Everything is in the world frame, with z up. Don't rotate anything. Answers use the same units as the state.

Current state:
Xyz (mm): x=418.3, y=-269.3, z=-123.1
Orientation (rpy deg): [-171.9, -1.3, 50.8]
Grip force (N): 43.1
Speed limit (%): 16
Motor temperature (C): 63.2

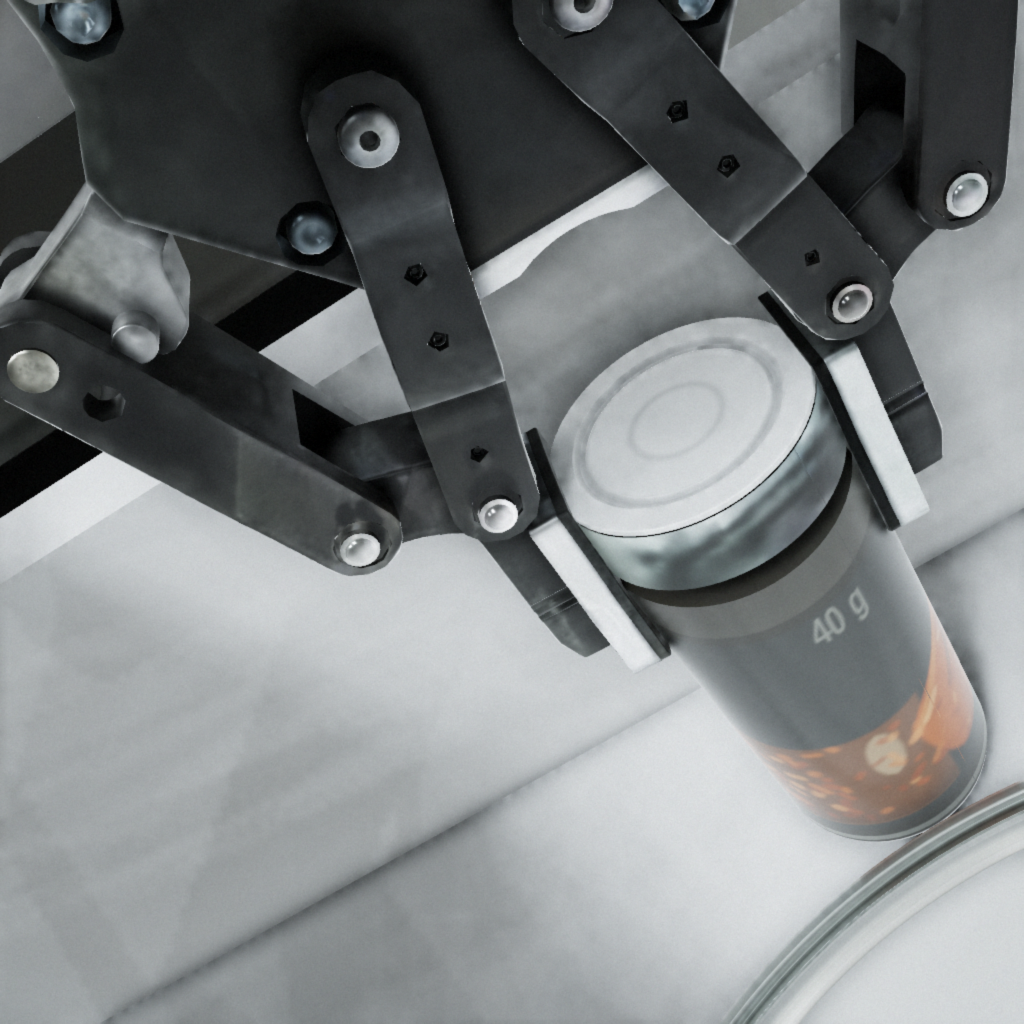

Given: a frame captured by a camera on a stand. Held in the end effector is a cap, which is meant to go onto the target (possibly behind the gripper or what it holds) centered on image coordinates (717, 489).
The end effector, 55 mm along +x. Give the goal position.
x=473.3, y=-269.3, z=-123.1
